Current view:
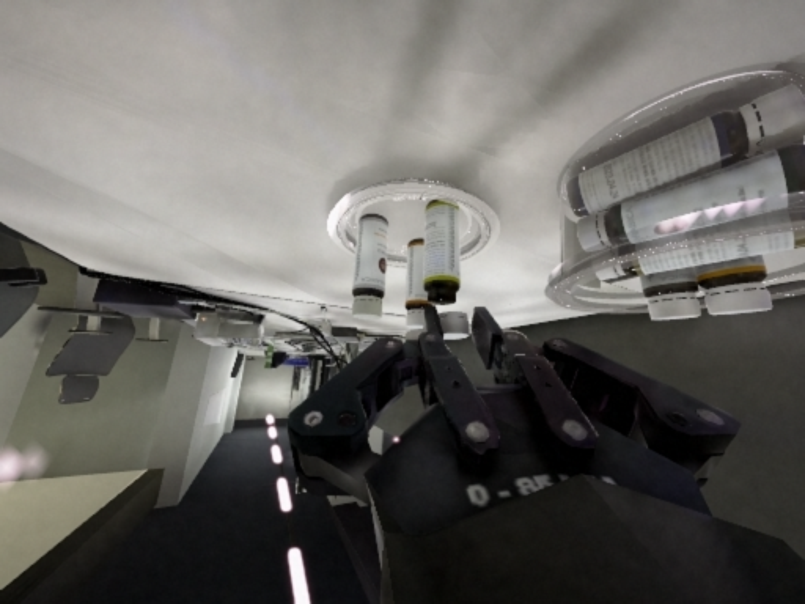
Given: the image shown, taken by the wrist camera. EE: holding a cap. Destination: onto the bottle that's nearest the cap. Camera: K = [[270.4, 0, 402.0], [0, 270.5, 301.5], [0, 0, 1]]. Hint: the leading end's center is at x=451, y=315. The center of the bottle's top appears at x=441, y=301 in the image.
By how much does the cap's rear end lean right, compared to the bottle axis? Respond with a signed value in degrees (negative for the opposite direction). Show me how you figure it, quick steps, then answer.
Leading end at x=451, y=315
10 mm back along its center line: x=451, y=331
If it were straight, that would be at x=451, y=331
The difference has a component of 0.7 px right
At about 1.61 px/mm, that's 0.7 / 1.61 = 0.4 mm
Its rear end leans asin(0.4 / 10) = 2° that way, so its leading end points left
So: +2
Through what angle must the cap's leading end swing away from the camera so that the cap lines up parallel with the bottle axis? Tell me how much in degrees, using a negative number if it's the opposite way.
-3
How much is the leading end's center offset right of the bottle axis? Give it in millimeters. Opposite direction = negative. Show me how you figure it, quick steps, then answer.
Leading end at x=451, y=315, bottle at x=441, y=301
Gap along the axis ≈ 8.9 mm
Pushed straight on, it lands at x=450, y=302
Its miss has a component of 9.4 px right
Scale that way ≈ 1.56 px/mm
Offset = 9.4 / 1.56 = 6.0 mm
So: +6.0
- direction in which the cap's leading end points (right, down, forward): [0.01, -0.95, 0.31]
